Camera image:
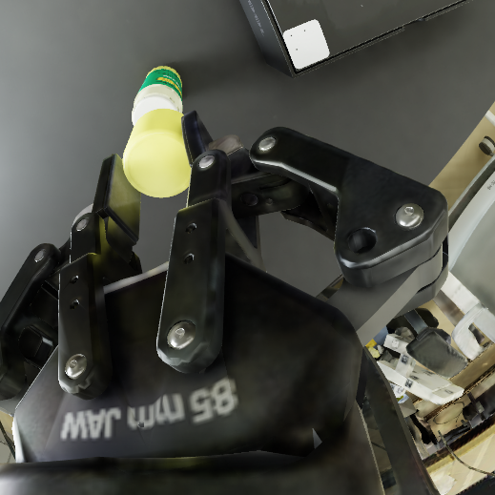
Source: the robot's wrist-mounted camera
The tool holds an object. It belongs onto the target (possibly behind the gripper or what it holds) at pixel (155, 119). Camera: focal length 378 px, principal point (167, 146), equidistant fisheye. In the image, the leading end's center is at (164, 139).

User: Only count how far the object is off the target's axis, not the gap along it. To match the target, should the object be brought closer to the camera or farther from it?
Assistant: Closer
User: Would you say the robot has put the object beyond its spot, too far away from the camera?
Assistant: Yes
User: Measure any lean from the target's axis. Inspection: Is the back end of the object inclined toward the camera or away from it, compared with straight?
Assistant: The back end is inclined 3.0° away from the camera.
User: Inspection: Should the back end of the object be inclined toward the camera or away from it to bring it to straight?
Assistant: The back end should be inclined 3.0° toward the camera.
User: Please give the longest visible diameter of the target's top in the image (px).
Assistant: 46 px
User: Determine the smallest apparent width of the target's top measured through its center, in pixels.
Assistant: 44 px
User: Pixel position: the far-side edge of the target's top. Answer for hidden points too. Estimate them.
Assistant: (152, 140)
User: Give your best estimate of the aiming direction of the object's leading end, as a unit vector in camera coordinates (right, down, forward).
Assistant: [0.05, -0.38, 0.92]
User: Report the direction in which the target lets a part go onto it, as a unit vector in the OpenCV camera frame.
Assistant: [0.03, -0.33, 0.94]
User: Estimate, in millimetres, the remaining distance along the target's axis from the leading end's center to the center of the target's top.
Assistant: 28.3 mm
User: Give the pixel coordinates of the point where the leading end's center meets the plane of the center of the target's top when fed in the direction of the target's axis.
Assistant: (166, 123)
